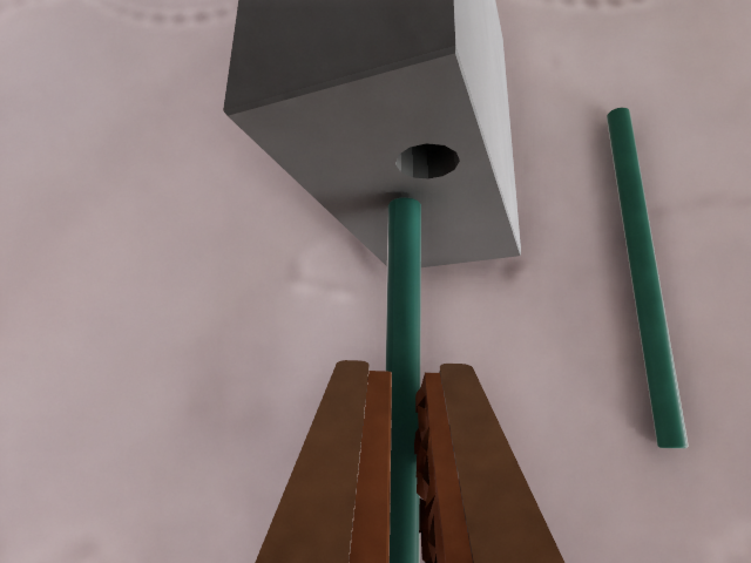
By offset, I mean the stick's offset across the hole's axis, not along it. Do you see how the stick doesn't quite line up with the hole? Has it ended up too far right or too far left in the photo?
It's ended up too far left.

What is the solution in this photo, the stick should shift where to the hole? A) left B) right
B

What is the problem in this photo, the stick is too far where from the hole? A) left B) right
A

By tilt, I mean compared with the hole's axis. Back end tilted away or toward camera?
away

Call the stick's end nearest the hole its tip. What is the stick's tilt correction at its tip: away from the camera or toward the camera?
The tip needs 6° away from the camera.

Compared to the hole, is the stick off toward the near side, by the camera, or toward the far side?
Toward the far side, 9.4 mm.
